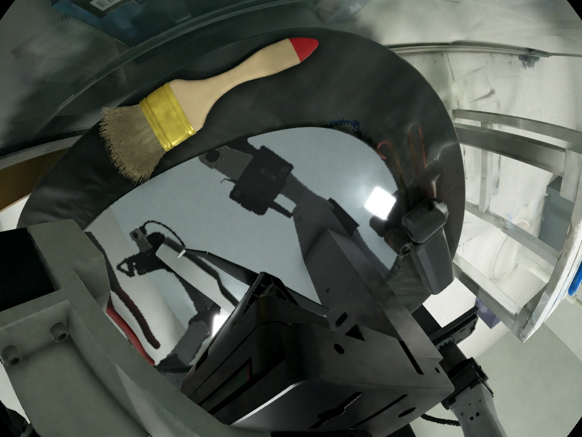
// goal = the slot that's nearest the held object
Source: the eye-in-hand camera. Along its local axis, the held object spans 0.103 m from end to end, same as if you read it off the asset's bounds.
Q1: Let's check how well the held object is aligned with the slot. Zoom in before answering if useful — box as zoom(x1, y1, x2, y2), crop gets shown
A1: zoom(270, 260, 370, 360)
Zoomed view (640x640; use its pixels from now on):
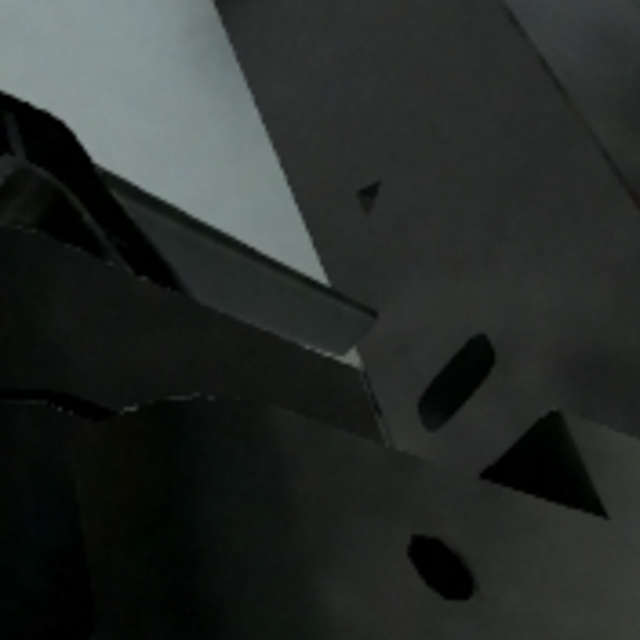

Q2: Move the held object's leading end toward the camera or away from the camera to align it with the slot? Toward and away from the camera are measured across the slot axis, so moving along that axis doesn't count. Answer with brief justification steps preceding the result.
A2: Leading end at (357, 334), slot at (455, 383)
Gap along the axis ≈ 12.6 mm
Pushed straight in, it lands at (443, 358)
Its miss has a component of 18.7 px away from the camera
Scale that way ≈ 5.66 px/mm
Offset = 18.7 / 5.66 = 3.3 mm
Answer: toward

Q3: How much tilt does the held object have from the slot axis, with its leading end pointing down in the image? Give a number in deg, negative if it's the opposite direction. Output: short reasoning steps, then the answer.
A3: Leading end at (357, 334)
20 mm back along its center line: (213, 273)
If it were straight, that would be at (205, 290)
The difference has a component of 18.0 px up in the image
At about 9.67 px/mm, that's 18.0 / 9.67 = 1.9 mm
Its tail end leans asin(1.9 / 20) = 5° that way, so its leading end points down in the image
Answer: 5
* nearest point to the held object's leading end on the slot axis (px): (368, 360)
